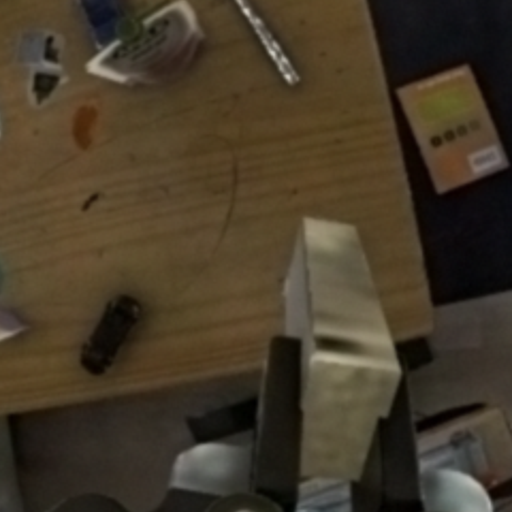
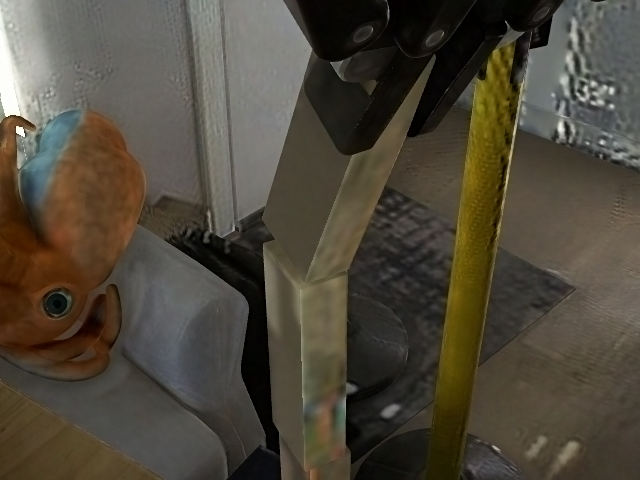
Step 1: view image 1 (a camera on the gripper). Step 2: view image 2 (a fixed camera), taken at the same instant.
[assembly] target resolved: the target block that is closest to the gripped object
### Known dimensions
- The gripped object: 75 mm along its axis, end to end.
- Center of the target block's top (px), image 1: (318, 260)
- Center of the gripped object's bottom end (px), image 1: (319, 262)
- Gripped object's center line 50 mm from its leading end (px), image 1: (332, 354)
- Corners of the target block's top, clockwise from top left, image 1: (305, 211), (355, 226), (331, 309), (281, 295)
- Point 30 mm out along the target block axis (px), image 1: (319, 267)
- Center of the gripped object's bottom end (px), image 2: (304, 244)
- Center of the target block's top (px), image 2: (304, 257)
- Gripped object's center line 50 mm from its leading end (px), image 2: (354, 111)
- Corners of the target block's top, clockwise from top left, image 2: (261, 242), (307, 227), (349, 273), (300, 290)
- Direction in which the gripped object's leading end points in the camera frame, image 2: [-0.25, 0.64, 0.72]
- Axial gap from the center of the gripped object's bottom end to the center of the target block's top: 4.6 mm
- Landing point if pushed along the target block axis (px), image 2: (304, 257)
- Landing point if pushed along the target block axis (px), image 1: (319, 261)
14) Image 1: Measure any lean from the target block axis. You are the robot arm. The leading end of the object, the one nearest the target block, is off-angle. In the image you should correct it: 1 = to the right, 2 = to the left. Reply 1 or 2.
1
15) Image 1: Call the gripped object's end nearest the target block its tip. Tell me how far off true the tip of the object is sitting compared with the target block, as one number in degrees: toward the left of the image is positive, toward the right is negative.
2°
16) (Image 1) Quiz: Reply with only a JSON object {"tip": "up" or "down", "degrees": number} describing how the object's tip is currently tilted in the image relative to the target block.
{"tip": "up", "degrees": 19}
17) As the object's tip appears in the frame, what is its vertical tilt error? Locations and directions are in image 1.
Tip tilted up
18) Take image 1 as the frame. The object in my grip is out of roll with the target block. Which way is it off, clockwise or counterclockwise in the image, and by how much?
Counterclockwise, by 5°.
